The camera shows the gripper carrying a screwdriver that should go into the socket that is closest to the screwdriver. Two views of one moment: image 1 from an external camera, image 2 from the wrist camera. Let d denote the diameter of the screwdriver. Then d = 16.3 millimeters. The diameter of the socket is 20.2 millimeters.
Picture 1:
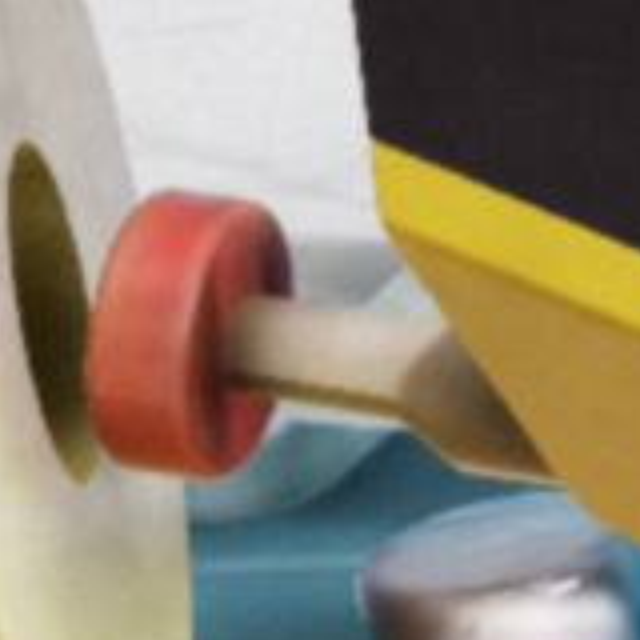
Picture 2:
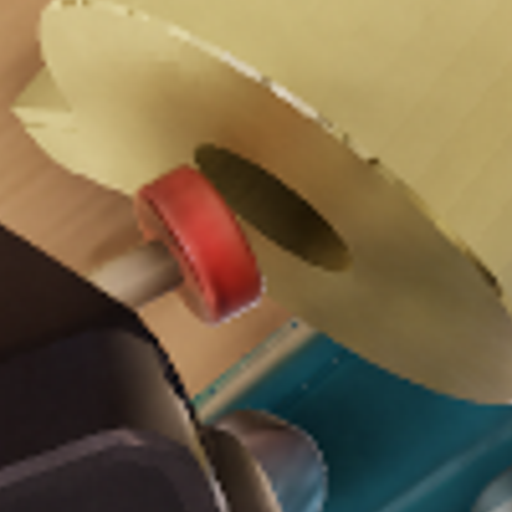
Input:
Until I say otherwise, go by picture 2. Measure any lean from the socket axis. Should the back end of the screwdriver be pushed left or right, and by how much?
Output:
Right, 22°
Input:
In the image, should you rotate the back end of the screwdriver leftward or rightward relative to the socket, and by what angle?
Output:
Rightward, 22°
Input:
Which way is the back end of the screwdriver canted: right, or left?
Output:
It's canted left.
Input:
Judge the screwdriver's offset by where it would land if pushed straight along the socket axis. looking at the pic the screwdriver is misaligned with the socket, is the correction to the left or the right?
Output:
to the right
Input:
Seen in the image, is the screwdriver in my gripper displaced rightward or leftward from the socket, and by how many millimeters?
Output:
Leftward, 2.3 mm
